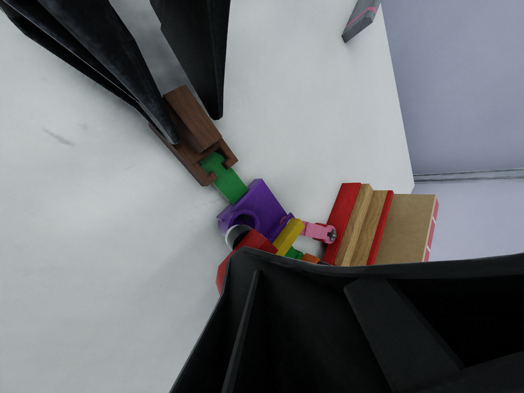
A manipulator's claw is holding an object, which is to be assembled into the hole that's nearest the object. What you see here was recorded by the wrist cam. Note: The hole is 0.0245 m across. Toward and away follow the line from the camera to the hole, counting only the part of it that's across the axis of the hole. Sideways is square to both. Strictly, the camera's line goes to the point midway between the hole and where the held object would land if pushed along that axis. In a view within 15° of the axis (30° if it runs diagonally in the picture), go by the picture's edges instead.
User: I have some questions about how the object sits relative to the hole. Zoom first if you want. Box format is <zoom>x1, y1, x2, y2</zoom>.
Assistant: <zoom>180, 180, 280, 280</zoom>
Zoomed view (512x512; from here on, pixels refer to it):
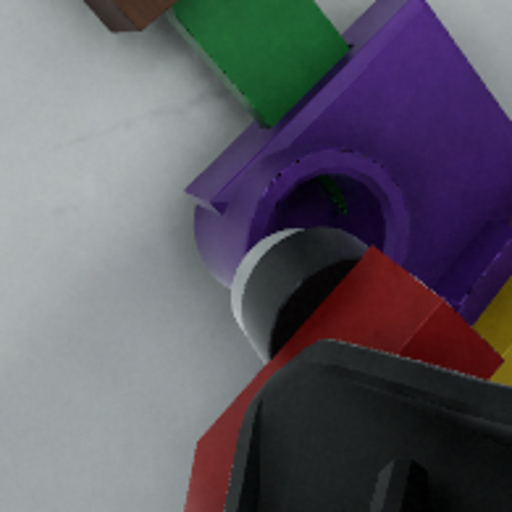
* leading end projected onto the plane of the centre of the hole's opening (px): (279, 279)
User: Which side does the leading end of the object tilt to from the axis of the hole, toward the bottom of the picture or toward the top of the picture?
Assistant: up
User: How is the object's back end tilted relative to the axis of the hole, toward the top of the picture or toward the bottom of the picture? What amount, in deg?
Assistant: down, 8 degrees
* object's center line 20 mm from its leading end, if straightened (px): (342, 313)
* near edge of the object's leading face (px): (238, 260)
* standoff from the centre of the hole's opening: 3.6 mm
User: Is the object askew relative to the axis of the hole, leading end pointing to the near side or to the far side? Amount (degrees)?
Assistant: far side, 3 degrees
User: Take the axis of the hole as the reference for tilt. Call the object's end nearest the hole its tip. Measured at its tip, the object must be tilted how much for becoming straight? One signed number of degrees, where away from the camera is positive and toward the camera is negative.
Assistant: -3°
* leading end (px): (288, 283)
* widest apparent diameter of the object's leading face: 121 px
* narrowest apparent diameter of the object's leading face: 103 px
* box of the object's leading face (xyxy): [230, 227, 342, 339]
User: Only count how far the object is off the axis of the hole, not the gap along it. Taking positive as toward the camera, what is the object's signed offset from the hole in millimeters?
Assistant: +6.5 mm
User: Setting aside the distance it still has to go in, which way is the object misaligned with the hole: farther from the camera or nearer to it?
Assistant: Nearer
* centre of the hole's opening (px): (332, 241)
